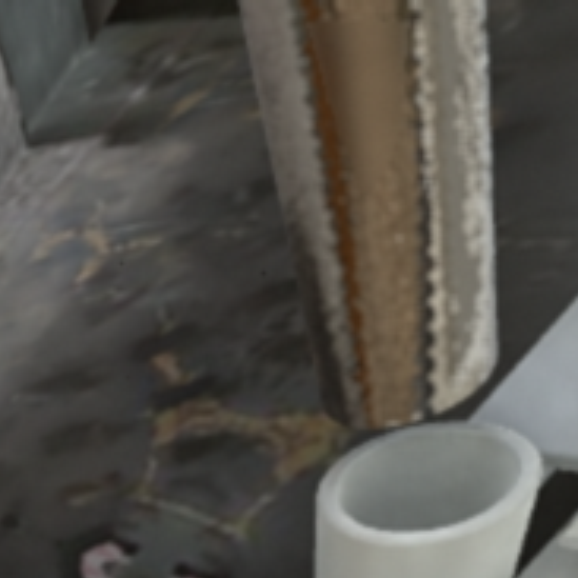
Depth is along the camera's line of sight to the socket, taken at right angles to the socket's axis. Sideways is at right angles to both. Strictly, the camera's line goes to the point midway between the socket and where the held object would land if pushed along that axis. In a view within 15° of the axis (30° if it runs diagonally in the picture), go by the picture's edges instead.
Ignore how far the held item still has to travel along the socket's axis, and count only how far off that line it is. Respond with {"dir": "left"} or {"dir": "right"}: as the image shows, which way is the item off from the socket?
{"dir": "left"}
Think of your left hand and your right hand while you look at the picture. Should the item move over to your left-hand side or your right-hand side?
It should move over to the right-hand side.
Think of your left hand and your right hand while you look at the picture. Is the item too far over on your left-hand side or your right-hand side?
It's too far over on the left-hand side.
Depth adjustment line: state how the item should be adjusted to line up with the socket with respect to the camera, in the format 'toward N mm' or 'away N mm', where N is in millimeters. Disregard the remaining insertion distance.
toward 8.3 mm
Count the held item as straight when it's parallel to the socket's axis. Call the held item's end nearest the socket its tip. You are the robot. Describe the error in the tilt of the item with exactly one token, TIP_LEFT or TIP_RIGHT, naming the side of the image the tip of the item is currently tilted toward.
TIP_RIGHT
